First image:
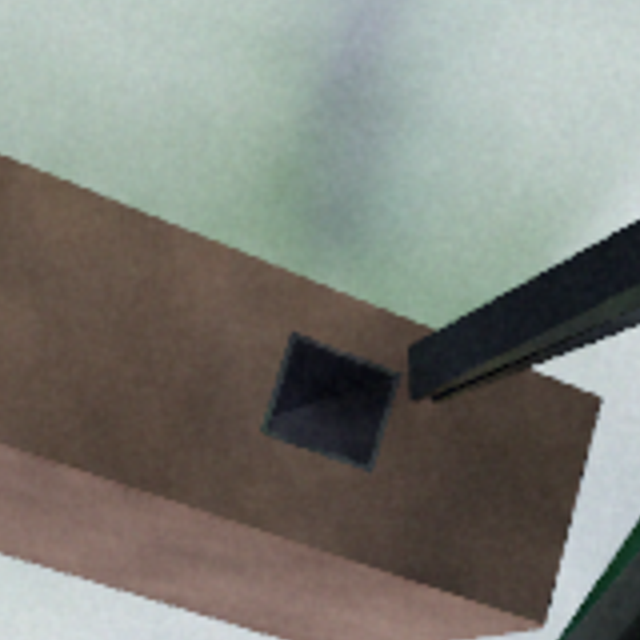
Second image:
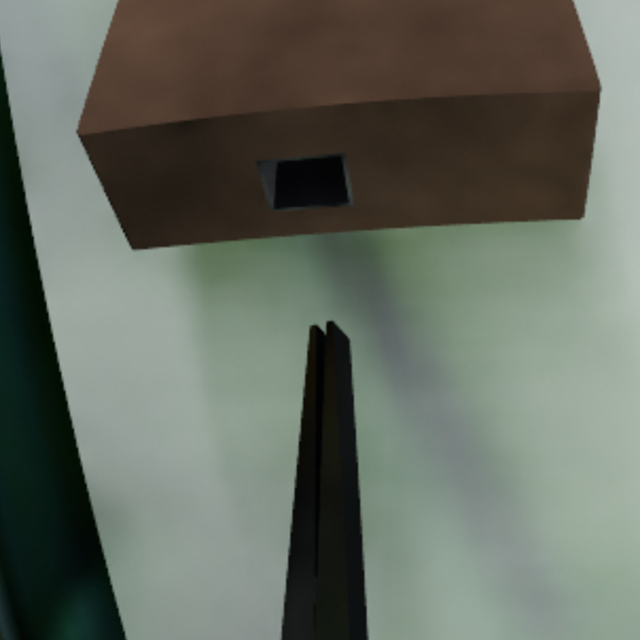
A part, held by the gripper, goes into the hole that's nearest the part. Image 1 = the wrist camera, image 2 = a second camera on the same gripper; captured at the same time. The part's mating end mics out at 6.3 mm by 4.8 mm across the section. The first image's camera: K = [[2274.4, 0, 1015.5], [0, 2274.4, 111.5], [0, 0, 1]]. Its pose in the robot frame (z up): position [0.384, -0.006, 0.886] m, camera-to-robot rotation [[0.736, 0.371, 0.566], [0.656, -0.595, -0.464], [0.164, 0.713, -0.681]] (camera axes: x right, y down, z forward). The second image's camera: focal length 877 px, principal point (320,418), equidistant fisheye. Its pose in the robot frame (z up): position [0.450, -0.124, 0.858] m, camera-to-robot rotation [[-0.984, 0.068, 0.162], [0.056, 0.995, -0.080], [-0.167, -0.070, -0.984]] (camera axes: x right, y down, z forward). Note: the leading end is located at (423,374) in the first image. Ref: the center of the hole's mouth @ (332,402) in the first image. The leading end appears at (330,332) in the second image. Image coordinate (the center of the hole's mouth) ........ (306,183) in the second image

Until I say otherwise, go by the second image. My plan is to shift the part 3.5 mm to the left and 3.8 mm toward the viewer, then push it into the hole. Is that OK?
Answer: Not yet. That move goes the wrong way. Swing the part's back end 5.2° toward the viewer, pivoting on its leading end. Turn it 16.9° clockwise, as seen from its back end. Shift the part 3.5 mm to the left and 3.8 mm away from the viewer. Then push it straight in.
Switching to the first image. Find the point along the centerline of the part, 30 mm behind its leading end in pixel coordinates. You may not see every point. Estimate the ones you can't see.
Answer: (625,282)
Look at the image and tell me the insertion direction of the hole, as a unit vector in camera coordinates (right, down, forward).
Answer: [-0.66, 0.24, 0.71]
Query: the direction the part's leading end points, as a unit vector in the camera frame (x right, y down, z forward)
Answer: [-0.68, 0.31, 0.66]
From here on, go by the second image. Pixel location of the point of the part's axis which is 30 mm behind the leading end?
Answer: (325,595)
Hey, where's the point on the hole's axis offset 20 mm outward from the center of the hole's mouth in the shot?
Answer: (301,300)
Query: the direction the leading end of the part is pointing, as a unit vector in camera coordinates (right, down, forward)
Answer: [0.02, -0.91, 0.41]
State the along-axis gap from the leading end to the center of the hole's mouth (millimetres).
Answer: 27.2 mm
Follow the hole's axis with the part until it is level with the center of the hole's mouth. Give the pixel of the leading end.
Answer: (333,164)
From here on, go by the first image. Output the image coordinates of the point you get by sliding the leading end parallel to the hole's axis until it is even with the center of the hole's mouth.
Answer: (283,420)
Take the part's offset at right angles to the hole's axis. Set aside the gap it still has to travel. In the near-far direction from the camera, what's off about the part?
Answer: It's too near the camera.
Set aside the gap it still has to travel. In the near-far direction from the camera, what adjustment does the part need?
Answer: Move it farther from the camera.
